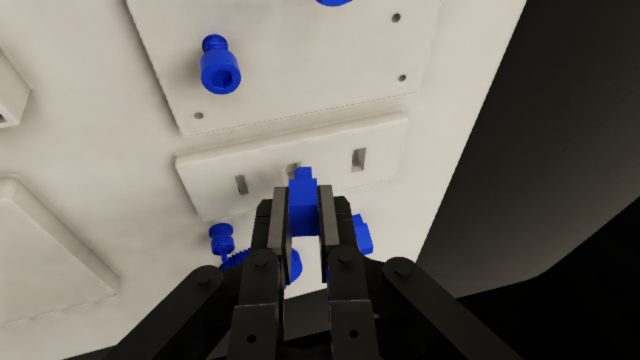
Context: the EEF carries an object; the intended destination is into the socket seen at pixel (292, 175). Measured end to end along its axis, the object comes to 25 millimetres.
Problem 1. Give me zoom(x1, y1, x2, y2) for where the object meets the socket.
zoom(230, 80, 410, 260)
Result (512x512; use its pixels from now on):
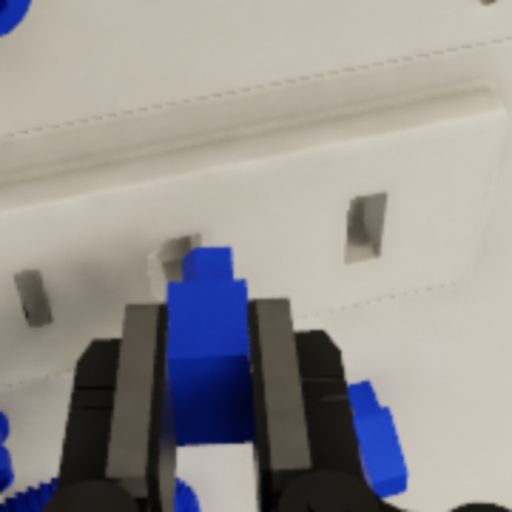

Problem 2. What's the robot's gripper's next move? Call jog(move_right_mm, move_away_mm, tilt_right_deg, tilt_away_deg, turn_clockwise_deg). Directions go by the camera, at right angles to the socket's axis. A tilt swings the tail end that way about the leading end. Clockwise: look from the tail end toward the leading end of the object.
jog(-5.0, 15.5, 12, 8, 0)
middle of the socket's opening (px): (176,271)
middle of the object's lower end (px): (209,283)
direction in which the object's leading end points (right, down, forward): [-0.04, -0.70, 0.71]

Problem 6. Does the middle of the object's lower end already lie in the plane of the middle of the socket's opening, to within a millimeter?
no
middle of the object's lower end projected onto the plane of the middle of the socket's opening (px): (186,211)
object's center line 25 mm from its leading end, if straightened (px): (249,406)
